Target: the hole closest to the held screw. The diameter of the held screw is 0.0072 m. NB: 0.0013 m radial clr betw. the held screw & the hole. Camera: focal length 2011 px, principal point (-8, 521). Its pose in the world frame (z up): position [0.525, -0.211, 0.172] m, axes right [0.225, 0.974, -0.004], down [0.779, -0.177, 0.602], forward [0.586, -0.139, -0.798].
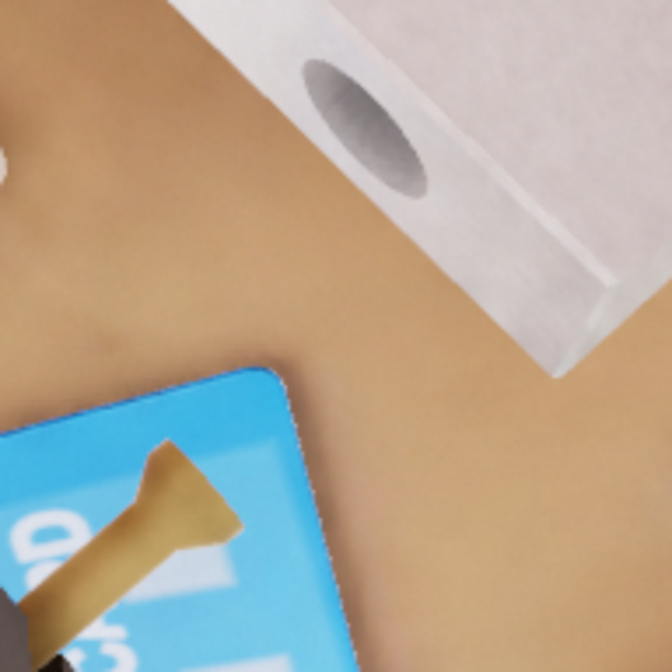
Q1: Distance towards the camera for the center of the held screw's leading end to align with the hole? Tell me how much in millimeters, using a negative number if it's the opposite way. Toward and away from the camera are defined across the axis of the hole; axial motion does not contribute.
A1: +11.7
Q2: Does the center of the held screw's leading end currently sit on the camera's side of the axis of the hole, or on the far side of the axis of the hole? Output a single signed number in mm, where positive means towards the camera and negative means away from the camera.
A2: -11.7
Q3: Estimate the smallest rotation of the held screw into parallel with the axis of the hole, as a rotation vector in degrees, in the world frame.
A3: [-3, -2, -1]
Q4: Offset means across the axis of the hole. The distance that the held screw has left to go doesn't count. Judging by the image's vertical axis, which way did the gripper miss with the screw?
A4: Down
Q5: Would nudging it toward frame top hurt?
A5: No
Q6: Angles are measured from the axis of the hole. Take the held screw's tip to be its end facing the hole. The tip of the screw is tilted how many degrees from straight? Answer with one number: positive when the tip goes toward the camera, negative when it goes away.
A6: +3°
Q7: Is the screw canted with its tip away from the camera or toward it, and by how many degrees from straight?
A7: Tip toward the camera, 3°
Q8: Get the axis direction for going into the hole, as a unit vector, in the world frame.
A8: [-0.33, 0.84, -0.44]
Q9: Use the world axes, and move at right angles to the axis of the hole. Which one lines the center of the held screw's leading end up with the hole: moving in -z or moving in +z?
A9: +z
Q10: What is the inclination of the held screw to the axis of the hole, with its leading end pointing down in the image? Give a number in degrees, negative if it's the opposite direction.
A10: +1
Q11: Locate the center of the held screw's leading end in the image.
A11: (205, 483)
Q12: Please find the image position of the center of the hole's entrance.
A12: (364, 129)
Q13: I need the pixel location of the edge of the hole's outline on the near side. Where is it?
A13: (383, 107)
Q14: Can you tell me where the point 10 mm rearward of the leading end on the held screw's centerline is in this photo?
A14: (79, 591)
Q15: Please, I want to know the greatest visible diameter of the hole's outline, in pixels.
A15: 179
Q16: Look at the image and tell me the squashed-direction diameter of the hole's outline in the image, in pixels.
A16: 55
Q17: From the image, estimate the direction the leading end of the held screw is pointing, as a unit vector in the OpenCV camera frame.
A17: [0.76, -0.65, -0.02]
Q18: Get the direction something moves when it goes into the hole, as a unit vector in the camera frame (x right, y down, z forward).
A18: [0.74, -0.67, 0.04]
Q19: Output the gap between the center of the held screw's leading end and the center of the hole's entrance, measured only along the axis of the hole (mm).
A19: 18.0
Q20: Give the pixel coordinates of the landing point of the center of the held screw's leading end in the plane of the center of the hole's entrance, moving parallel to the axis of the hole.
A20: (425, 285)
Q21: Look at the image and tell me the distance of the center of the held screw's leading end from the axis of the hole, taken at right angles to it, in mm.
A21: 14.8
